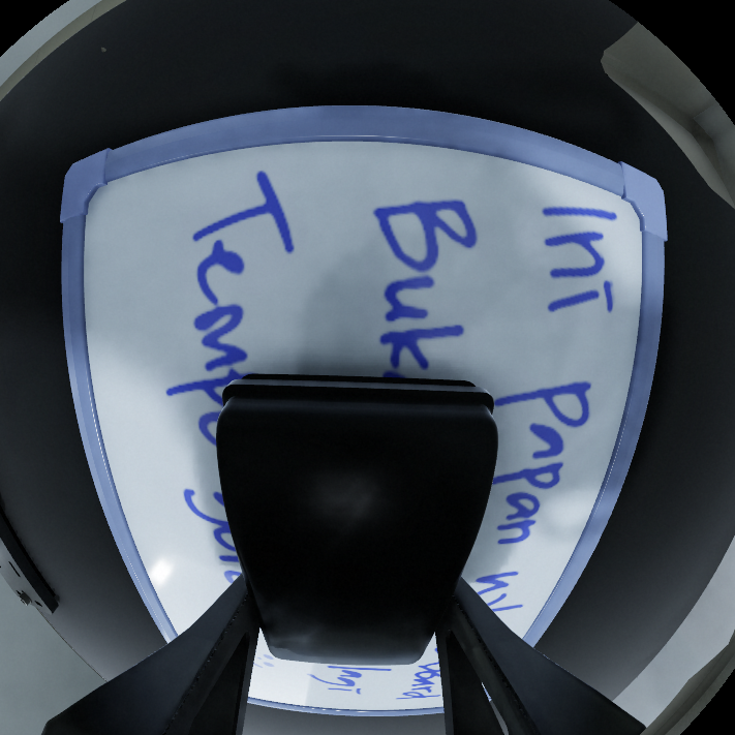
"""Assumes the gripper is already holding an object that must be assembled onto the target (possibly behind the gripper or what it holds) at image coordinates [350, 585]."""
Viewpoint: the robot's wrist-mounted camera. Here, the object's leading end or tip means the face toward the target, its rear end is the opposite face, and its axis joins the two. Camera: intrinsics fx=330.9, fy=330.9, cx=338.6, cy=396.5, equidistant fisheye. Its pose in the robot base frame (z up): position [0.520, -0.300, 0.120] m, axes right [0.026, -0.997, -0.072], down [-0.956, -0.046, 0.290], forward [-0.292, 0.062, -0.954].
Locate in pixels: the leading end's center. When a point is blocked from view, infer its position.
(351, 552)
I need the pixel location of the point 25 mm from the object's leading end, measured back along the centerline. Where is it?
(348, 625)
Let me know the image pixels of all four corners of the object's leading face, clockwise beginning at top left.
(236, 373), (481, 381), (411, 632), (280, 627)
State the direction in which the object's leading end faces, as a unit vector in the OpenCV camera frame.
[0.05, -0.39, 0.92]
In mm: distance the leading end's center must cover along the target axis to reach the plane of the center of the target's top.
7.2 mm
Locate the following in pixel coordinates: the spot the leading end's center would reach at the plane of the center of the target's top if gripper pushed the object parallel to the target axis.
(352, 536)
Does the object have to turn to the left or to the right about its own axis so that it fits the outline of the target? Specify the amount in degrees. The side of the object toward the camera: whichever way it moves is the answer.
0°
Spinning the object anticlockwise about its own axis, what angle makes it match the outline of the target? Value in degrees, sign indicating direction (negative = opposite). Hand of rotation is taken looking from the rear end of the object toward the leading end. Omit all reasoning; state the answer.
0
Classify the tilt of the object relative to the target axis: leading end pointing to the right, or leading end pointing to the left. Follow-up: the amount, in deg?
Left, 1°
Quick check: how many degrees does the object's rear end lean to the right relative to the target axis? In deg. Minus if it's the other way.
+1
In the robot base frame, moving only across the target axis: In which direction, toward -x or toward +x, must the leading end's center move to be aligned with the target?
-x
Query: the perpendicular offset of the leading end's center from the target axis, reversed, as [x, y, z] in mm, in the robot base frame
[-24.3, -0.6, 0.0]
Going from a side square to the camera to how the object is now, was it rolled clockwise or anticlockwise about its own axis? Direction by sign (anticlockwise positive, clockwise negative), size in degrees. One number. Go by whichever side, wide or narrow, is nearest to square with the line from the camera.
-1
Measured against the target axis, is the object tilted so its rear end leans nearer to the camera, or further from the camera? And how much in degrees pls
Further, 6°
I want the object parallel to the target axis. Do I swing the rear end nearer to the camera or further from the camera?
Nearer
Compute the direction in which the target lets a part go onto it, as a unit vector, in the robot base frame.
[0.00, 0.00, -1.00]
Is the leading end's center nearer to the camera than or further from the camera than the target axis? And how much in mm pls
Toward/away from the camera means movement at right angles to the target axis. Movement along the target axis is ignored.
Nearer, 24.3 mm
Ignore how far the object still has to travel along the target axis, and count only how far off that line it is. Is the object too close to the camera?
Yes.
